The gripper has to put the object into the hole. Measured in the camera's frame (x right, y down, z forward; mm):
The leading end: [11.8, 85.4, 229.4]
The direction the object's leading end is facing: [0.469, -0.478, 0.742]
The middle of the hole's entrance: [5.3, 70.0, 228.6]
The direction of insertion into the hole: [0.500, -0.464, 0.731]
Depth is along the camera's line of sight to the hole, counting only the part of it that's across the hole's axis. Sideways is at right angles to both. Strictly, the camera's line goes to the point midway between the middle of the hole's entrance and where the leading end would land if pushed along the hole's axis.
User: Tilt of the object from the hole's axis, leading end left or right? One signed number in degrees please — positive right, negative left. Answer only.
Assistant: -2
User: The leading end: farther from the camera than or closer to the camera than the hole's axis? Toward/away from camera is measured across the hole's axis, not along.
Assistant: Farther
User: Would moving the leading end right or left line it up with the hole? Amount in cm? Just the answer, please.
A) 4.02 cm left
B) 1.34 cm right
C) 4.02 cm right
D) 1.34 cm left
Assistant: D
